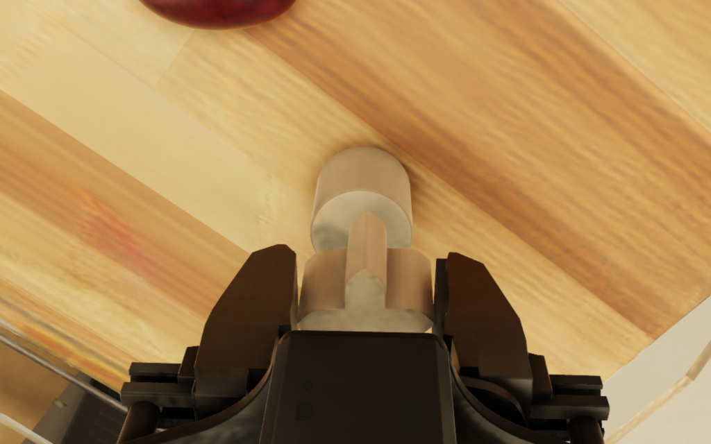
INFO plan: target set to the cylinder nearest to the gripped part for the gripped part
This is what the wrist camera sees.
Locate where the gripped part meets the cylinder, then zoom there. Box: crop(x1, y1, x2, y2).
crop(200, 90, 450, 340)
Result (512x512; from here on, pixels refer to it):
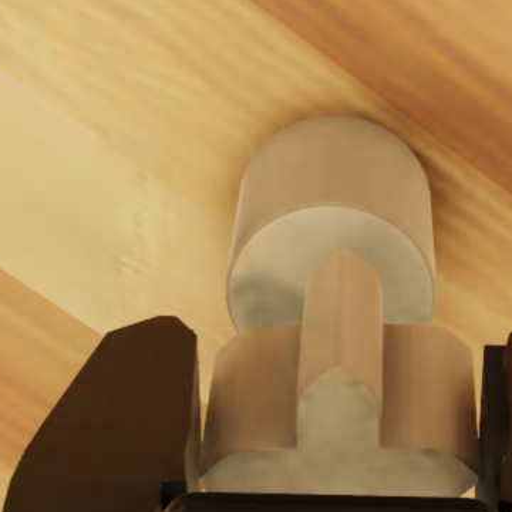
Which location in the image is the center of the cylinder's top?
(330, 297)
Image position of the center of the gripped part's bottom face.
(343, 354)
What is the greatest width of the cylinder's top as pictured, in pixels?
212 px
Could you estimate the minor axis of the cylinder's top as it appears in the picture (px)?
183 px
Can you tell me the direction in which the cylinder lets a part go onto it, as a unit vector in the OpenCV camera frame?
[0.03, -0.48, 0.88]
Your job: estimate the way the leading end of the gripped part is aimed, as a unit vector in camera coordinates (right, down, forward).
[0.04, -0.57, 0.82]
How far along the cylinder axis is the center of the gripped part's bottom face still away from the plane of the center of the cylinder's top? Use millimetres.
13.6 mm
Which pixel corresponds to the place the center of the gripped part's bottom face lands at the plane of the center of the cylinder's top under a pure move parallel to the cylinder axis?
(345, 302)
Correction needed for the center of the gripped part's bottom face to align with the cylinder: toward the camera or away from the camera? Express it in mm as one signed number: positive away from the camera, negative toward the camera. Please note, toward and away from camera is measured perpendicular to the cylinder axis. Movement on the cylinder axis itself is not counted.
-0.6
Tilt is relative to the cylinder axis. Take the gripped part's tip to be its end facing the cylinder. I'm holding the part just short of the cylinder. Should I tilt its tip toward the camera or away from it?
Away from the camera.
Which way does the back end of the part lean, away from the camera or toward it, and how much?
Away from the camera, 6 degrees.
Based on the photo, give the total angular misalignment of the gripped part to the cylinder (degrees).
6 degrees
